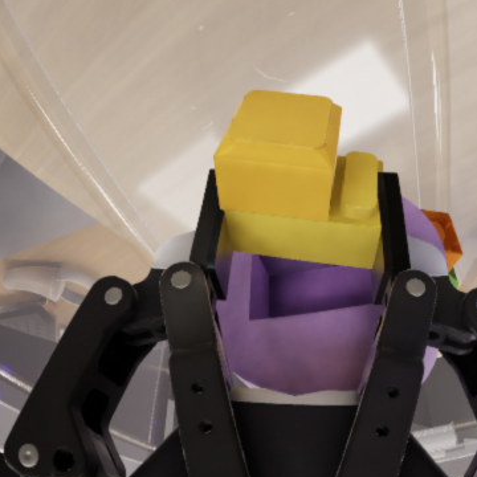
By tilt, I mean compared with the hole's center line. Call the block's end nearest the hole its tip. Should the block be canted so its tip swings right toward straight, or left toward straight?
Right

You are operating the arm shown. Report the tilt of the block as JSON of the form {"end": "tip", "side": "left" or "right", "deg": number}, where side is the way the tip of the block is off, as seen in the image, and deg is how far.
{"end": "tip", "side": "left", "deg": 14.9}

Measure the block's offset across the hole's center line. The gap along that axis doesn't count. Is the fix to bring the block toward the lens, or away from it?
Toward the lens, 7 mm.

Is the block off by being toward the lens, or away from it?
Away from the lens, 7 mm.

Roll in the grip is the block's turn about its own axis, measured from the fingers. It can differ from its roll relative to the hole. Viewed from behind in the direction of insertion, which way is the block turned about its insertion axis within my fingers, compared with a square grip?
Clockwise

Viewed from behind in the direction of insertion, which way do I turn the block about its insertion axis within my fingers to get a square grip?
Anticlockwise

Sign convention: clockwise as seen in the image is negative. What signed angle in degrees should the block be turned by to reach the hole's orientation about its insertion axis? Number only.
9.6
